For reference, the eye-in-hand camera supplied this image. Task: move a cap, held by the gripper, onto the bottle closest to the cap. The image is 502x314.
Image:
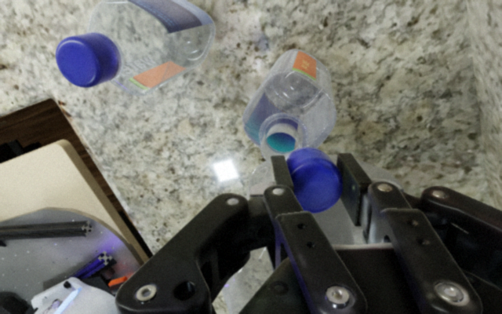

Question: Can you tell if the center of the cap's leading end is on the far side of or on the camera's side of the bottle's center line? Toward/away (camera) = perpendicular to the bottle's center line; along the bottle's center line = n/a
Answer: Far side

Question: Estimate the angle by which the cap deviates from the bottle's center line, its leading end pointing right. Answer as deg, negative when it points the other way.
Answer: -10

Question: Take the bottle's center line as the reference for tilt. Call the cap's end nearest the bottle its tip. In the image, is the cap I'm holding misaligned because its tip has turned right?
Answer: No

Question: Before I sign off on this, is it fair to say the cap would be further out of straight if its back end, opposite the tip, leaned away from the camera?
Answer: No

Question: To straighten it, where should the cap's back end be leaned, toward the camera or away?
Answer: It should be leaned away from the camera.

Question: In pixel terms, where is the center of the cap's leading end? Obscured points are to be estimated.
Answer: [306, 173]

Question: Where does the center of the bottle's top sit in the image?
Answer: [280, 148]

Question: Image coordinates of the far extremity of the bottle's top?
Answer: [278, 167]

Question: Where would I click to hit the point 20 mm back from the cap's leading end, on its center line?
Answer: [313, 185]

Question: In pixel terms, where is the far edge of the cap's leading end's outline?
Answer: [303, 198]

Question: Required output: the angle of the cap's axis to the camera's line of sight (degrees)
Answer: 21°

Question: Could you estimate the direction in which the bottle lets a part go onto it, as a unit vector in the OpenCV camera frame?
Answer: [0.19, -0.45, 0.88]

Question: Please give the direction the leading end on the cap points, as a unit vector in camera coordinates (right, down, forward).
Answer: [-0.01, -0.27, 0.96]

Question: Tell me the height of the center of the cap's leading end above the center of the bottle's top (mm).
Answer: 14.6 mm

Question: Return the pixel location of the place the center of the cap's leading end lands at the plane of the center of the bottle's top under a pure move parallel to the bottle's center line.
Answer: [307, 161]
